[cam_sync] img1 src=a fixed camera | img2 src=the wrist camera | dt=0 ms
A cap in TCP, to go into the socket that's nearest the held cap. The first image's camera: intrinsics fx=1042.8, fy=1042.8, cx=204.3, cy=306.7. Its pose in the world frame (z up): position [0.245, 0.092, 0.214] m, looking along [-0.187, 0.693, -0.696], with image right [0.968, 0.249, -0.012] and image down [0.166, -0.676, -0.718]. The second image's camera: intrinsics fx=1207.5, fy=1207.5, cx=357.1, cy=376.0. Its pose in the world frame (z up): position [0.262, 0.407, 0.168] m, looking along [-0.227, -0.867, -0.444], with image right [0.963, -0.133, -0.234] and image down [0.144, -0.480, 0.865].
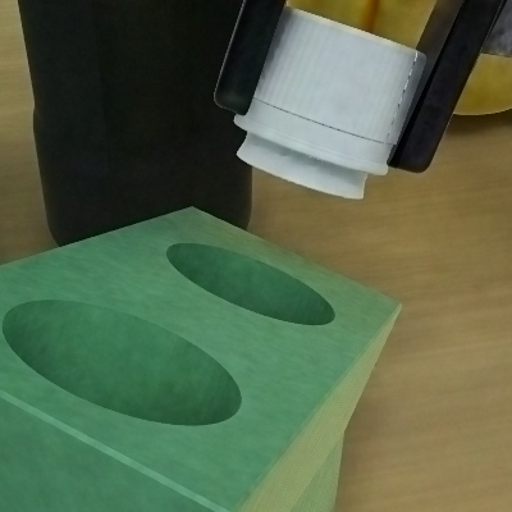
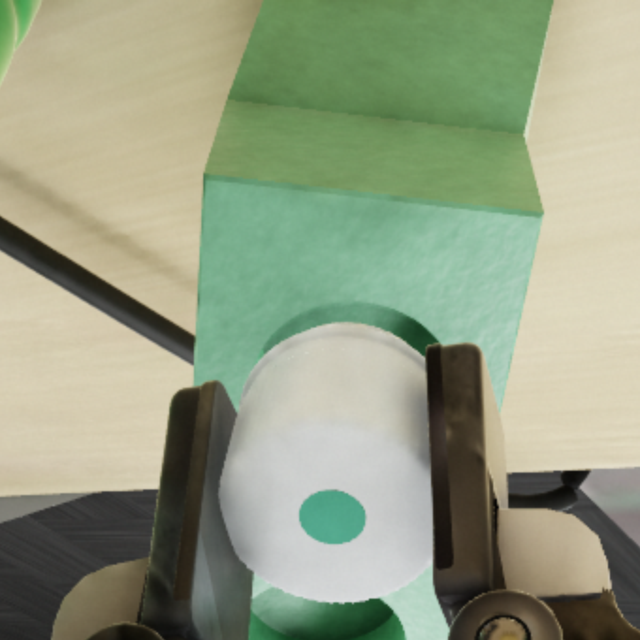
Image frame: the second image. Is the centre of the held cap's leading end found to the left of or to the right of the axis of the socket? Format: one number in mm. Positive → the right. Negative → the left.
-1
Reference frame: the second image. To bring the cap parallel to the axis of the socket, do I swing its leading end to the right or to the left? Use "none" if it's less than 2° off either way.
Left
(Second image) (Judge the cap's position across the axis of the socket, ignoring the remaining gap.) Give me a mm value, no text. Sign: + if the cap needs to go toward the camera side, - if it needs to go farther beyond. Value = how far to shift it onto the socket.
-12
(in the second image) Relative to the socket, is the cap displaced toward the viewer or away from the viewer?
Toward the viewer
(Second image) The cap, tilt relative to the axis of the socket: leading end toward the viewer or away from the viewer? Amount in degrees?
2° away
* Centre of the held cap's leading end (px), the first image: (299, 175)
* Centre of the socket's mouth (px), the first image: (251, 282)
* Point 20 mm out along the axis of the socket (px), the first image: (291, 183)
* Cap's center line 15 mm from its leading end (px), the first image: (326, 100)
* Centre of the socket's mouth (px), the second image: (353, 390)
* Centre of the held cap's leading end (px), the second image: (349, 398)
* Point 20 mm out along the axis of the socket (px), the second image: (350, 463)
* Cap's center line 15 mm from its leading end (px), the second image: (341, 456)
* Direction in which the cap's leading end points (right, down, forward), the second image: [0.07, -0.51, 0.86]
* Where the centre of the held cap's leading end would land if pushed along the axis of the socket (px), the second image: (352, 329)
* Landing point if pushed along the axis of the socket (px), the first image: (261, 268)
